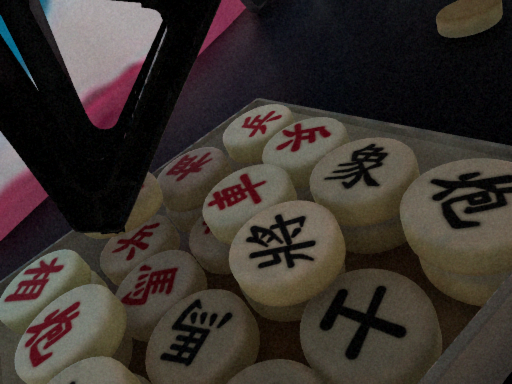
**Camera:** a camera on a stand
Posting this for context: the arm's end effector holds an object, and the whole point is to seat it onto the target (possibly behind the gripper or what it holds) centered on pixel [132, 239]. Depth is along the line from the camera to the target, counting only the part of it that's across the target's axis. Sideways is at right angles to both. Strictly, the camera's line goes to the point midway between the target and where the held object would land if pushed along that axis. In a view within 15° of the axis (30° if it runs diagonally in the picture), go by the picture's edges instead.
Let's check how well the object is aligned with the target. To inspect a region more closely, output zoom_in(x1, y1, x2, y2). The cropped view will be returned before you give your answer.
zoom_in(50, 150, 220, 320)
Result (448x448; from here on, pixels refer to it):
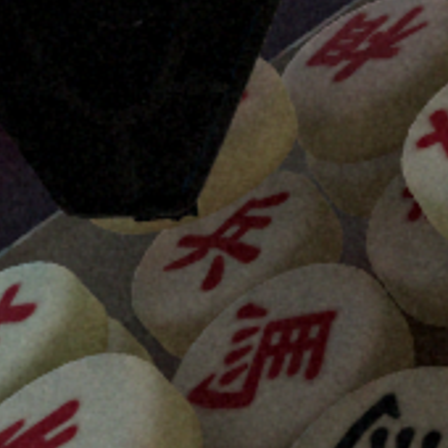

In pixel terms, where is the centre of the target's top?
[218, 237]

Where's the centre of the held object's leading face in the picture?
[198, 169]

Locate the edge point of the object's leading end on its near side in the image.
[232, 210]

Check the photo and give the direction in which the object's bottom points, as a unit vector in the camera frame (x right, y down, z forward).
[0.26, 0.83, 0.50]

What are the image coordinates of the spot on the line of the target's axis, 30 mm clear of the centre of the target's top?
[68, 50]

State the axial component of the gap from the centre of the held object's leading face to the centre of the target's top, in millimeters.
10

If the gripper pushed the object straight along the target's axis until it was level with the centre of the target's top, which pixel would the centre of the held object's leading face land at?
[241, 225]

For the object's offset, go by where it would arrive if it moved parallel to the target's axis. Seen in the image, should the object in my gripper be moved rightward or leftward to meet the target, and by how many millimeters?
Leftward, 3 mm

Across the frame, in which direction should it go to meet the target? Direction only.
left

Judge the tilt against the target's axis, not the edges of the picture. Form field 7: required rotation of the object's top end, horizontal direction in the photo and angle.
Left, 8.8°

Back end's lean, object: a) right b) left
a
